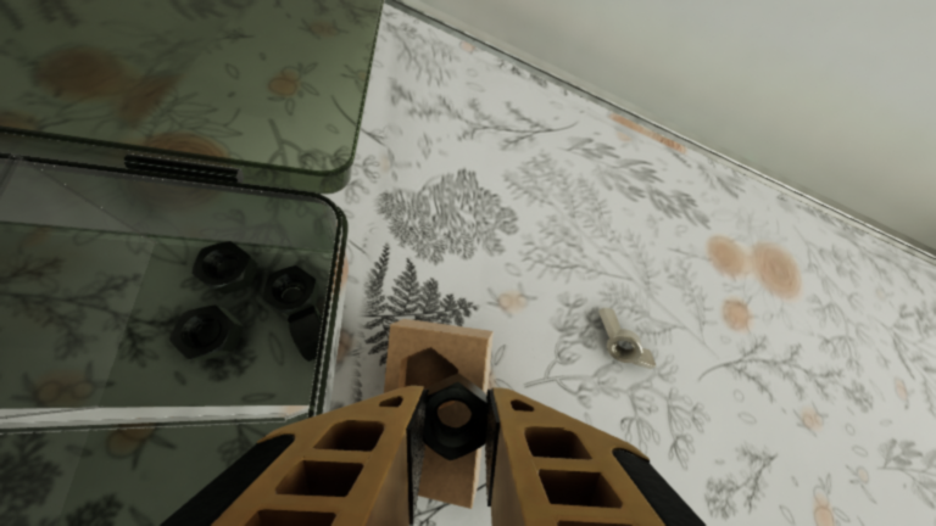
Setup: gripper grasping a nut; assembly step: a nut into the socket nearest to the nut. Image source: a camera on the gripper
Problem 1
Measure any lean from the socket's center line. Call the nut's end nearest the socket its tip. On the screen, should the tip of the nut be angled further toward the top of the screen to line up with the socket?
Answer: Yes
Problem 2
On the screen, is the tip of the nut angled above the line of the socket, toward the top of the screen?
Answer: No
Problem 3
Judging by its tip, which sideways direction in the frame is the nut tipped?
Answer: Left
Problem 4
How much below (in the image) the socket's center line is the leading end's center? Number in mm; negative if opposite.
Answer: 3.6
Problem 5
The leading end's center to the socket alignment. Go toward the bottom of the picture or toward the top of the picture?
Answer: Up
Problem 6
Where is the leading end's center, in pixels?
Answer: [454, 407]
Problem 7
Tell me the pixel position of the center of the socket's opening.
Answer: [427, 380]
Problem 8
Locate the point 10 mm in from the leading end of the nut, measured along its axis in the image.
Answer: [453, 421]
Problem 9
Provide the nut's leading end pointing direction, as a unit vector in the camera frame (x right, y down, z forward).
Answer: [-0.01, 0.09, 1.00]
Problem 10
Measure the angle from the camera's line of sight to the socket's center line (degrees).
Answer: 26 degrees
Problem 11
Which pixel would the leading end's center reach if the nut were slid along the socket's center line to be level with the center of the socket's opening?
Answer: [462, 394]
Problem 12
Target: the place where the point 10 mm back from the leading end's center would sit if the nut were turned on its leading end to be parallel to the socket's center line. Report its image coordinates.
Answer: [446, 424]
